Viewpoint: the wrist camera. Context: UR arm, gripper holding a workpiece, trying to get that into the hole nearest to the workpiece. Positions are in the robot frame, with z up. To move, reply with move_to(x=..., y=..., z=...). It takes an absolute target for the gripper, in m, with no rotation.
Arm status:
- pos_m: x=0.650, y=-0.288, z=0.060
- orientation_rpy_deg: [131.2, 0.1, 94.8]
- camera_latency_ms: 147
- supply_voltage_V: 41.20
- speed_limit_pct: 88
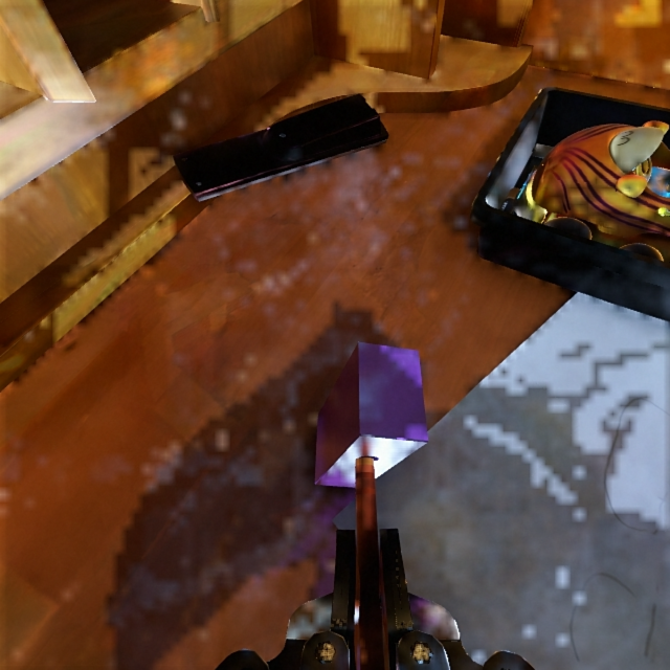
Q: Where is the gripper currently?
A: x=0.650, y=-0.288, z=0.060
